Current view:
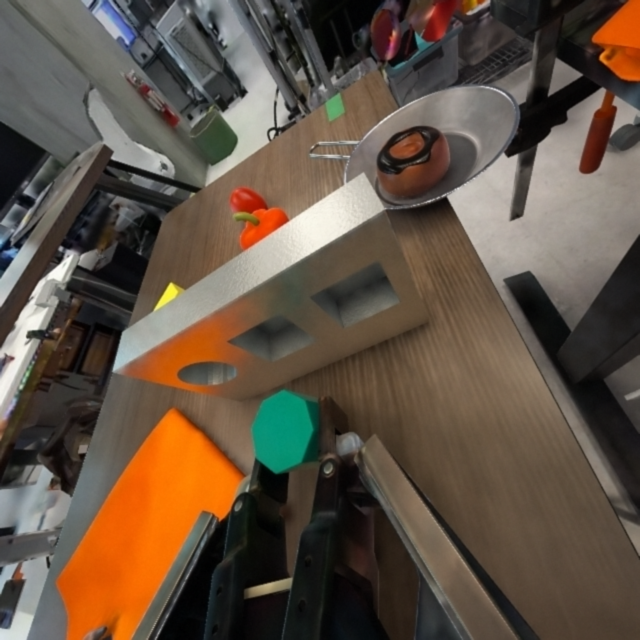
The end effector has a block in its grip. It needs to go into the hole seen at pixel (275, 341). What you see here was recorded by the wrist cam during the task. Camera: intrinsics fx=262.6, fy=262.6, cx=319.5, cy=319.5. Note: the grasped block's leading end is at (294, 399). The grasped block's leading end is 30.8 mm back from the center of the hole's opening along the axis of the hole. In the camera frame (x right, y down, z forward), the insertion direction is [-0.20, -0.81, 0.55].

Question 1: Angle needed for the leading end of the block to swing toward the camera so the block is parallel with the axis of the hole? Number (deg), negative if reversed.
1
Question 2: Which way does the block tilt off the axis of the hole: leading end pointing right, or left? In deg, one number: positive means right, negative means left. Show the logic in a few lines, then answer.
Leading end at (294, 399)
30 mm back along its center line: (307, 452)
If it were straight, that would be at (302, 453)
The difference has a component of 5.5 px right
At about 1.87 px/mm, that's 5.5 / 1.87 = 2.9 mm
Its tail end leans asin(2.9 / 30) = 6° that way, so its leading end points left
So: -6
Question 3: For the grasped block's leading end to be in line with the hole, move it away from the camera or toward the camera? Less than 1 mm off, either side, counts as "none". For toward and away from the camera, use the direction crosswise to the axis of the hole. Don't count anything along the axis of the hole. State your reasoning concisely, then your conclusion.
Leading end at (294, 399), hole at (275, 341)
Gap along the axis ≈ 30.8 mm
Pushed straight in, it lands at (287, 354)
Its miss has a component of 15.1 px away from the camera
Scale that way ≈ 0.77 px/mm
Offset = 15.1 / 0.77 = 19.6 mm
So: toward
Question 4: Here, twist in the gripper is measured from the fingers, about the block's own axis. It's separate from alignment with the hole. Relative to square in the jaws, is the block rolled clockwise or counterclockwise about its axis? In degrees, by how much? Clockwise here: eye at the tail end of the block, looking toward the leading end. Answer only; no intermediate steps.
2 deg counterclockwise
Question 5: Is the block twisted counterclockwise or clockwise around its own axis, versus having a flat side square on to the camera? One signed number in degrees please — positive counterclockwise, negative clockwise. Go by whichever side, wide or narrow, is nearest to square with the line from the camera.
31
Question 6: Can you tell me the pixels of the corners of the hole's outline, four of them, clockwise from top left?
(226, 341), (279, 313), (318, 340), (272, 362)
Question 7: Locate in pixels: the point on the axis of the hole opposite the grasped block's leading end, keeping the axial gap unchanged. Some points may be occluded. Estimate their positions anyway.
(281, 390)
